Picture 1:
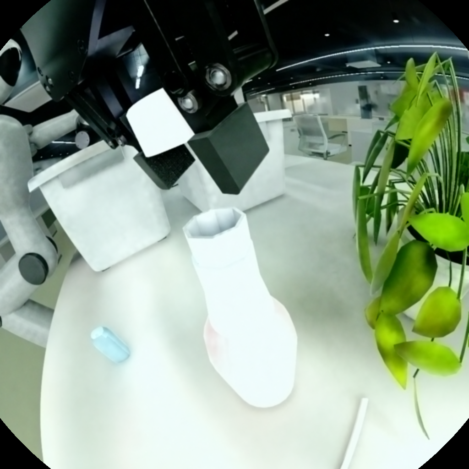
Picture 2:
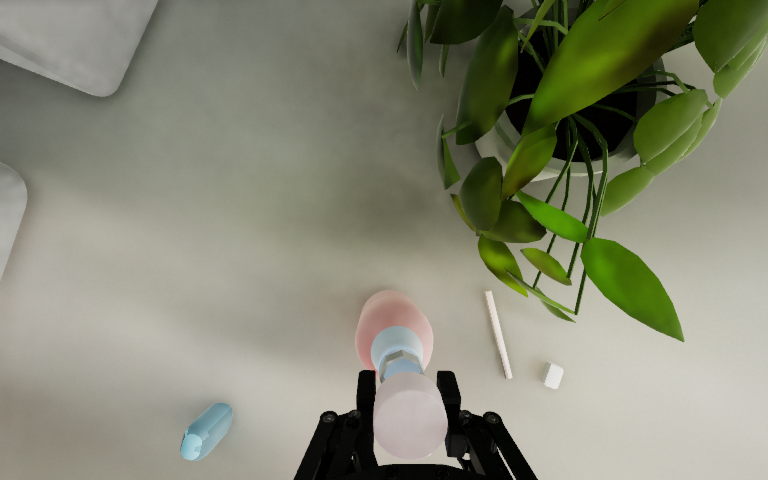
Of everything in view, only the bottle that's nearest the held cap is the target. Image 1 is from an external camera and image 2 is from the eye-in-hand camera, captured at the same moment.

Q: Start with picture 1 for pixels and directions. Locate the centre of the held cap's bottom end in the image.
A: (188, 136)
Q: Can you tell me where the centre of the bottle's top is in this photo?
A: (213, 221)
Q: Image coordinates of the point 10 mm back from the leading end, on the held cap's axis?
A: (176, 108)
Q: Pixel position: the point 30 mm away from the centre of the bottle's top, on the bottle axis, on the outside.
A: (191, 142)
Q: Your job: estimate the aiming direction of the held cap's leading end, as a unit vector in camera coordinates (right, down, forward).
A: [0.31, 0.75, 0.58]
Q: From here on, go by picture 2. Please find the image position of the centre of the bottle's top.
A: (402, 379)
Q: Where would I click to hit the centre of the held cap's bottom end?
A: (407, 404)
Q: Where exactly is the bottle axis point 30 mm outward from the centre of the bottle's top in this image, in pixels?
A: (407, 401)
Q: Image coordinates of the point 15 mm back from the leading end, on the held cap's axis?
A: (410, 424)
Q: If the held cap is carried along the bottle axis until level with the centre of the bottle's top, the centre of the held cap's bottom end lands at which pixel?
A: (402, 380)
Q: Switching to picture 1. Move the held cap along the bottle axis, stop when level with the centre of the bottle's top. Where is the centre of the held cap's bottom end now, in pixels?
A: (212, 221)
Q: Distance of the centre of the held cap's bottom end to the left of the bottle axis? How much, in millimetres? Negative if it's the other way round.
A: 0.5
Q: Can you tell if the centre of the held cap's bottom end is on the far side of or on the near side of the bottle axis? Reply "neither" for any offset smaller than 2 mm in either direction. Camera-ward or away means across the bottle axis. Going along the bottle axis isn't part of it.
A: neither
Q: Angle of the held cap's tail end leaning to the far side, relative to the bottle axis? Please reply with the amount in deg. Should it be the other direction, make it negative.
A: -4
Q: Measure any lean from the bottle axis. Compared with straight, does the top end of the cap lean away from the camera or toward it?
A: toward
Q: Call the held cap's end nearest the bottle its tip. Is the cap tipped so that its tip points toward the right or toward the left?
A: Its tip points toward the right.
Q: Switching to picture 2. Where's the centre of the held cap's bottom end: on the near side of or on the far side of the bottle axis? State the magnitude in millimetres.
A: far side, 0.4 mm
